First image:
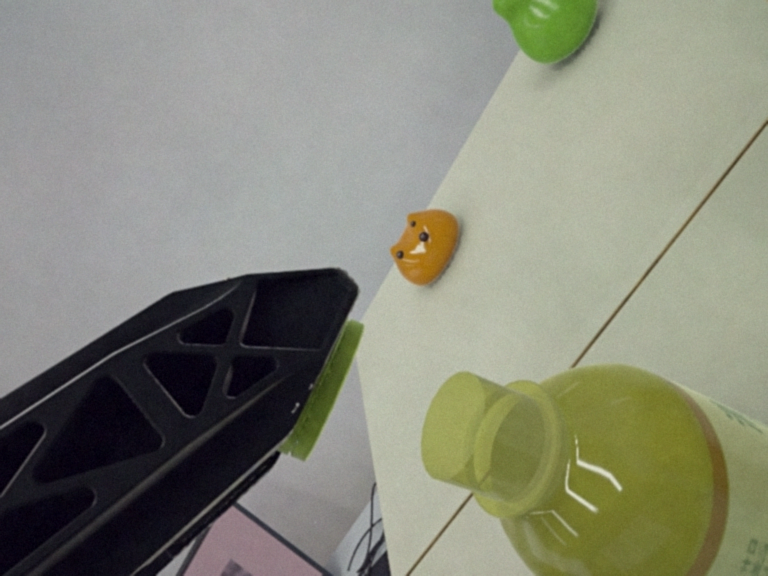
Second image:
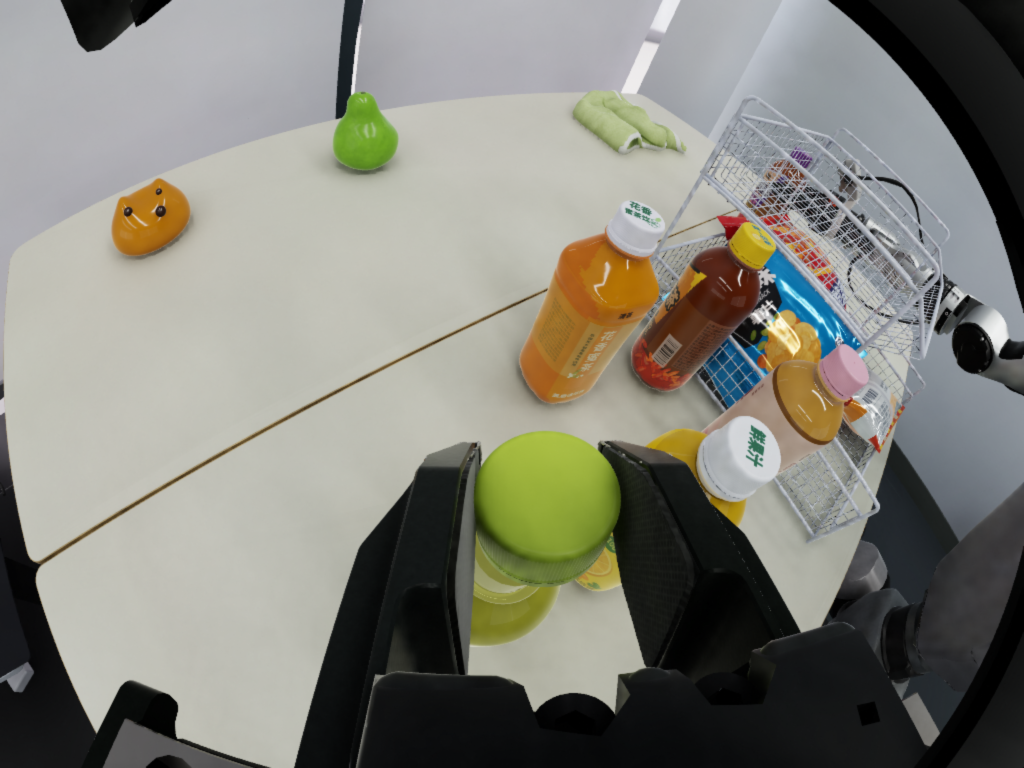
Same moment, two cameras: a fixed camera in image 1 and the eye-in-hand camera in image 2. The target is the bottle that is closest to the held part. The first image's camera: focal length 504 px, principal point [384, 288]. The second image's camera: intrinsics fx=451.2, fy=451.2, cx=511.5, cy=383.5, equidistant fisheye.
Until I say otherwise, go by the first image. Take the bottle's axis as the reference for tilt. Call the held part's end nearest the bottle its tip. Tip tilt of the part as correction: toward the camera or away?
As correction, the tip should be tilted 15° away from the camera.

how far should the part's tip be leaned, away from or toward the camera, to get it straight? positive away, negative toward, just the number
+15°

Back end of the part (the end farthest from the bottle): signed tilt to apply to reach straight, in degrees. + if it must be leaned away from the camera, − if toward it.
-15°

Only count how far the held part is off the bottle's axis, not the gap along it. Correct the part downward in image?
No

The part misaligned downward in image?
Yes

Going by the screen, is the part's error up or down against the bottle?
The error is down on the screen.

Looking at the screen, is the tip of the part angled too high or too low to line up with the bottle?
Too low

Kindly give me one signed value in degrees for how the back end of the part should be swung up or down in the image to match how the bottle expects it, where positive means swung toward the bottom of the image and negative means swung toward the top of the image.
+4°
